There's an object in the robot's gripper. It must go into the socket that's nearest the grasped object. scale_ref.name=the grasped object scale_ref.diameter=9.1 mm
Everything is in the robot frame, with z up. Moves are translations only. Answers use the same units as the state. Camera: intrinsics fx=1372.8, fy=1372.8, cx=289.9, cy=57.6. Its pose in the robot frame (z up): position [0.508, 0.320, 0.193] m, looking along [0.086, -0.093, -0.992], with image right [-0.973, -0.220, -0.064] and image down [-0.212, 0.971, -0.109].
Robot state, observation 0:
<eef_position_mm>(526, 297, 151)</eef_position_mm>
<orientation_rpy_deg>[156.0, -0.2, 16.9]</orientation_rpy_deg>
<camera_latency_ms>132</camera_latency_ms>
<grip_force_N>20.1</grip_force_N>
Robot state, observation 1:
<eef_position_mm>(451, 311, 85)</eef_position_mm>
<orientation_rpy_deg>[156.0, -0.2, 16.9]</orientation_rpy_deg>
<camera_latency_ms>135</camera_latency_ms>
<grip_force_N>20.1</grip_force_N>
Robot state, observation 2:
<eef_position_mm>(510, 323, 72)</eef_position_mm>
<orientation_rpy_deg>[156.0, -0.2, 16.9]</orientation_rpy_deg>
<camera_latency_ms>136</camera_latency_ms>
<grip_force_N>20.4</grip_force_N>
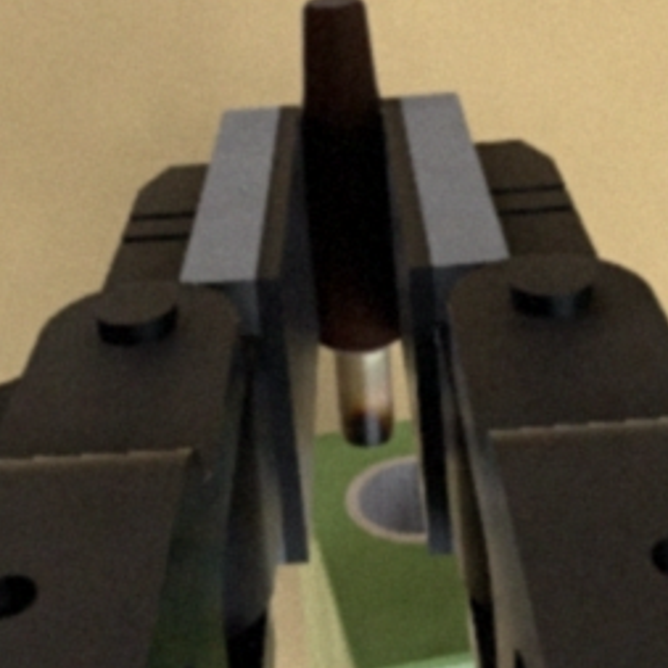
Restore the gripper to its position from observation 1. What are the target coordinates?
(451, 311, 85)
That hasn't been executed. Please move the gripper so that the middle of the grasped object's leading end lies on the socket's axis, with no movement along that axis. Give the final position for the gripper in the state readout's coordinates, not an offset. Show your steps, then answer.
Now at (510, 323, 72)
Move by (-4, -1, 2)
x: 510 - 4 = 506
y: 323 - 1 = 322
z: 72 + 2 = 74
Final answer: (506, 322, 74)
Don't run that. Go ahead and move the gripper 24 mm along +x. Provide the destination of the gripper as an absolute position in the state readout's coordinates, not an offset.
(534, 323, 72)
